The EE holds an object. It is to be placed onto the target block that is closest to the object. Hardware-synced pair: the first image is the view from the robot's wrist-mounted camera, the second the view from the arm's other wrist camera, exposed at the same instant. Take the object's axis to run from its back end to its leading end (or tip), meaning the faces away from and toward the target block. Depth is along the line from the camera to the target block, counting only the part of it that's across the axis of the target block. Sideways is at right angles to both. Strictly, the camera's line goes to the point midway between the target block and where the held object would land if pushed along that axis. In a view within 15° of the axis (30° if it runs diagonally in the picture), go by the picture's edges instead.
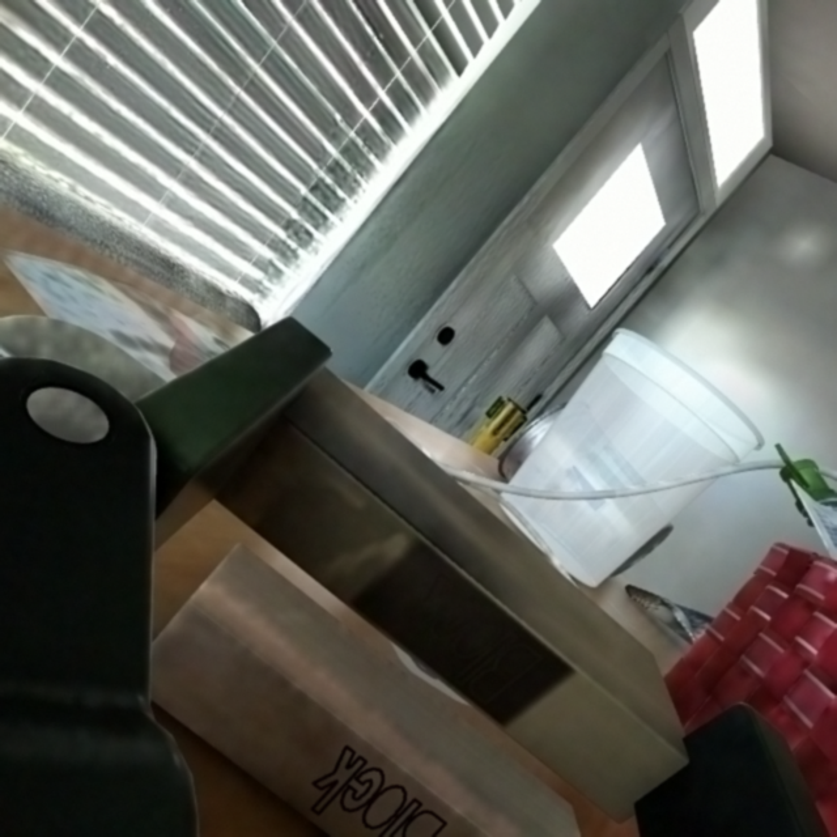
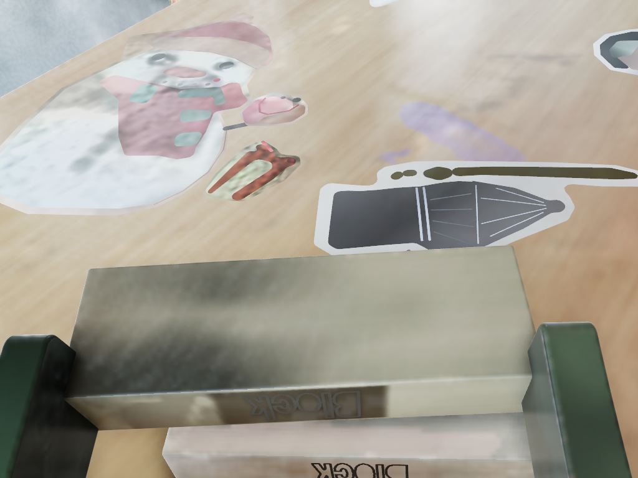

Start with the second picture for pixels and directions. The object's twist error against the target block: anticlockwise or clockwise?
The twist error is anticlockwise.

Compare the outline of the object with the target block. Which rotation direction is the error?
Counterclockwise

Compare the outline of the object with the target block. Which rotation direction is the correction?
Clockwise

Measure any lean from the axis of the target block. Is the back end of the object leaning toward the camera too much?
Yes

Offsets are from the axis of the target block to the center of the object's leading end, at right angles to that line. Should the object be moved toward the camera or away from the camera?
toward the camera

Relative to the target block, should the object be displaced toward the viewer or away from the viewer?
Toward the viewer

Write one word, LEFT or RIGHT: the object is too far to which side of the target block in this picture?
LEFT

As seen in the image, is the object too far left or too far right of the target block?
Too far left

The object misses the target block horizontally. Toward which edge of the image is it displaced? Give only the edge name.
left
